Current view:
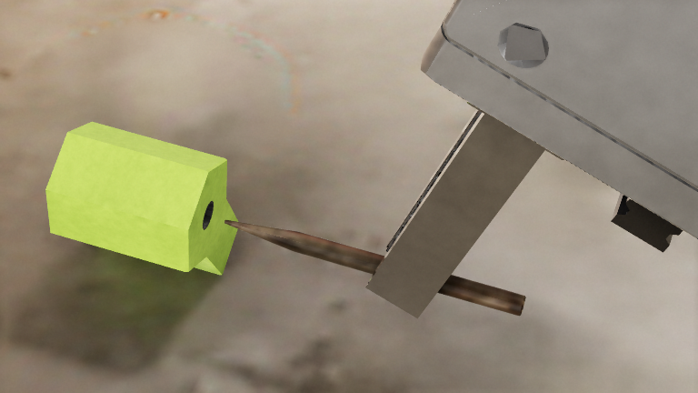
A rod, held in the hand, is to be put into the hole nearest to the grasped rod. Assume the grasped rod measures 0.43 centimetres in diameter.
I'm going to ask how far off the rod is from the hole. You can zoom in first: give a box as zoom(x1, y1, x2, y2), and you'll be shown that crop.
zoom(130, 130, 340, 340)
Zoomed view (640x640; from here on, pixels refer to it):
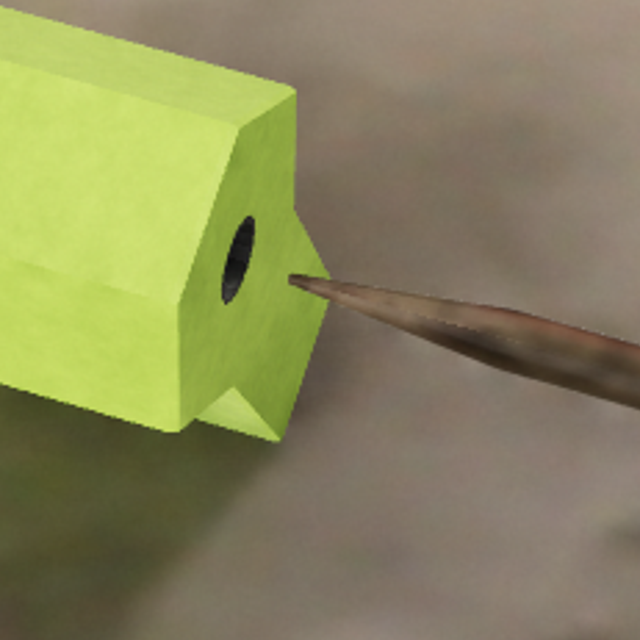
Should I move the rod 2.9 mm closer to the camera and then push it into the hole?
No. That move goes the wrong way. Move the rod 2.9 mm farther from the camera. Then slide it straight in.
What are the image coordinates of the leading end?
(289, 278)
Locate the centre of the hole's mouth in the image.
(238, 259)
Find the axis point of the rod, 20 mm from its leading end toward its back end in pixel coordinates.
(561, 355)
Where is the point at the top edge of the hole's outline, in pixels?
(249, 220)
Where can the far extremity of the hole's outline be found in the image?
(248, 262)
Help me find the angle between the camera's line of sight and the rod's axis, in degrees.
76°
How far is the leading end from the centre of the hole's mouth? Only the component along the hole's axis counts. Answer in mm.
4.7 mm
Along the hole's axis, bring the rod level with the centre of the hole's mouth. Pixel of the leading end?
(227, 260)
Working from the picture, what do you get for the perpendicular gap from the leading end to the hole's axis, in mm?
2.9 mm
